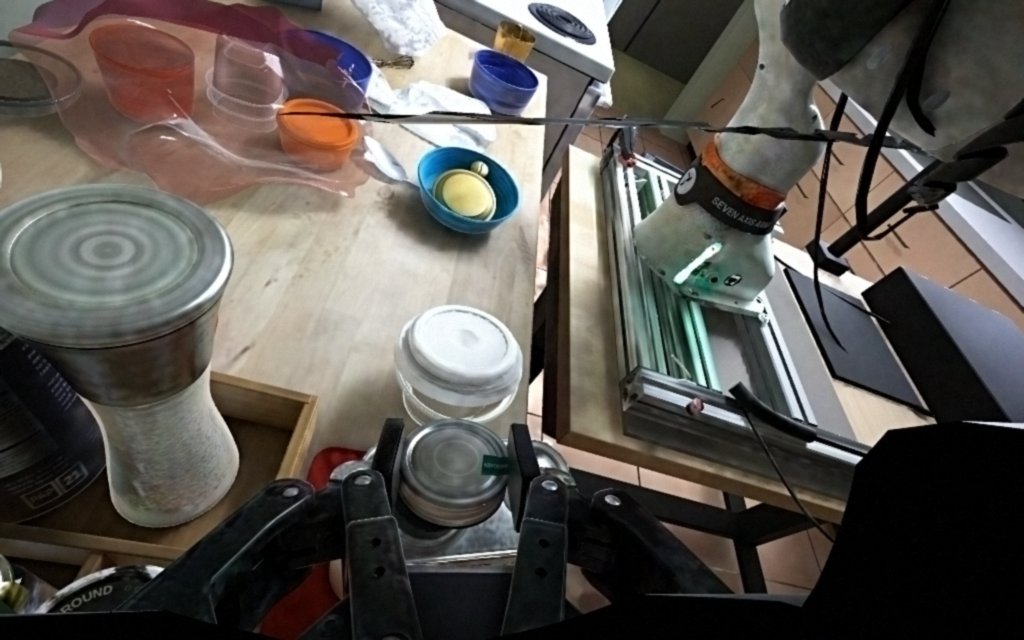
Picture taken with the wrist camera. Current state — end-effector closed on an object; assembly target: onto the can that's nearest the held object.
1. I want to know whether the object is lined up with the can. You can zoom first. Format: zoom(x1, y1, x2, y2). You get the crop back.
zoom(270, 360, 520, 610)
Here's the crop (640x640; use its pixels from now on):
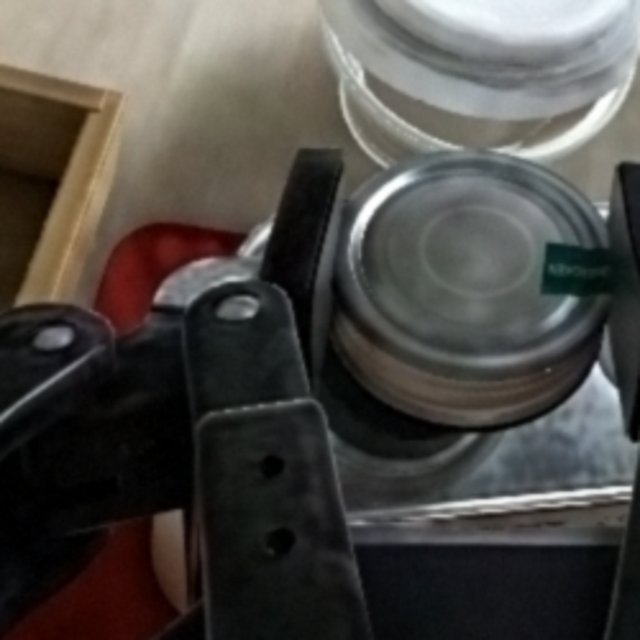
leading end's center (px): (467, 307)
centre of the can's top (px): (416, 330)
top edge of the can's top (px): (427, 231)
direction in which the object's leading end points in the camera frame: [-0.19, 0.84, 0.50]
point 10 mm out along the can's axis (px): (431, 311)
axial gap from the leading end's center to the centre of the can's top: 40.8 mm
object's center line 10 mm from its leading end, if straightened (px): (487, 283)
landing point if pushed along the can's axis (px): (398, 388)
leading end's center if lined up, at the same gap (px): (485, 244)
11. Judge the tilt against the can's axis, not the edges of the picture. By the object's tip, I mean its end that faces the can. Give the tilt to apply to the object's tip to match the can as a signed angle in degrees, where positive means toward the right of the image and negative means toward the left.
-11°
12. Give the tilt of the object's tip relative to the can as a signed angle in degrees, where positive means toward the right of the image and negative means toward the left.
+11°
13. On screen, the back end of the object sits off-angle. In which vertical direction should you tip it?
Down
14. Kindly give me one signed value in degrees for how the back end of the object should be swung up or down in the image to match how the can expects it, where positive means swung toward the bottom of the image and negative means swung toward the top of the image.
+19°
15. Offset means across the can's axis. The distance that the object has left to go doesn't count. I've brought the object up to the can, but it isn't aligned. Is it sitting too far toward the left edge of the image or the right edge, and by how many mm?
The left edge, 2.1 mm
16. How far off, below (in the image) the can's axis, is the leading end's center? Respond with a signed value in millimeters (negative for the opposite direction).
10.6
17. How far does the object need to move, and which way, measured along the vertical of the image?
10.6 mm toward the top
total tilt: 22 degrees
